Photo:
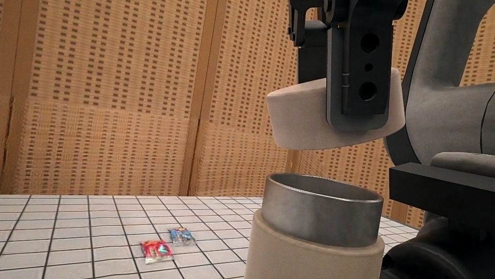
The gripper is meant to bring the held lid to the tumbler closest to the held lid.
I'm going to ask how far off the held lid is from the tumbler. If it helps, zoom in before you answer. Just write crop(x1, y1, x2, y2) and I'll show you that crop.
crop(240, 49, 470, 279)
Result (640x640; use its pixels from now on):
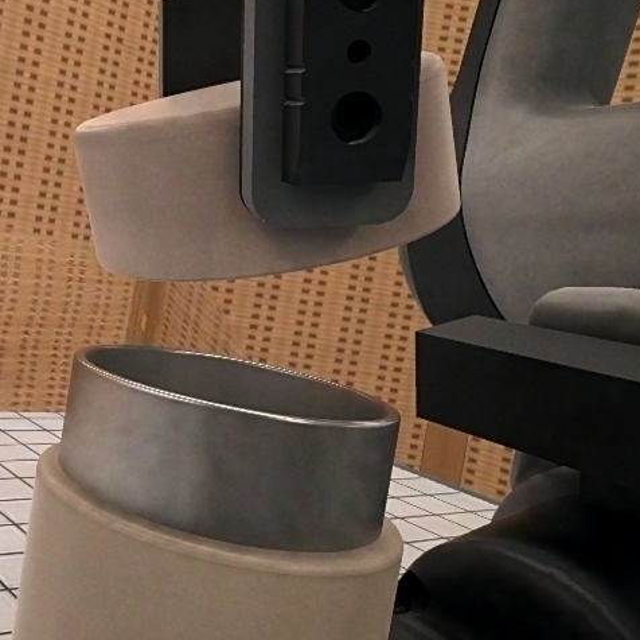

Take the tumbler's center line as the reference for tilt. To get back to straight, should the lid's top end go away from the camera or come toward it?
Away

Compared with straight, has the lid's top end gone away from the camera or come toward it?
Toward

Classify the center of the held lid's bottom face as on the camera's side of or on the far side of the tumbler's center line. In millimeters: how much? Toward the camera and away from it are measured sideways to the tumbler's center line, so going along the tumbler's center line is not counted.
far side, 7.0 mm

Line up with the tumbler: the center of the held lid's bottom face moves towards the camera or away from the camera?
towards

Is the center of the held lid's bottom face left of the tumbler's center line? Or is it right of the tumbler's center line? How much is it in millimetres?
right, 2.2 mm

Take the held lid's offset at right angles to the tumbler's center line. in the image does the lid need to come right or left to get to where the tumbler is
left

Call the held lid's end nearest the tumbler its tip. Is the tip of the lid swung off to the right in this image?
Yes.

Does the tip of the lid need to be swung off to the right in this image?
No.
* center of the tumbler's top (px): (230, 377)
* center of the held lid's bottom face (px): (267, 228)
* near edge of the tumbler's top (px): (224, 406)
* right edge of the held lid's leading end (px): (458, 200)
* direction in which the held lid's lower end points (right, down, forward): [0.22, 0.96, 0.20]
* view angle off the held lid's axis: 77 deg
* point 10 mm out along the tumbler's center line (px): (239, 322)
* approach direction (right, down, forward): [-0.15, 0.99, 0.04]
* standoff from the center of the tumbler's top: 27.4 mm
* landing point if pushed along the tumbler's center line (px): (243, 373)
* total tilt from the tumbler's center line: 23 deg
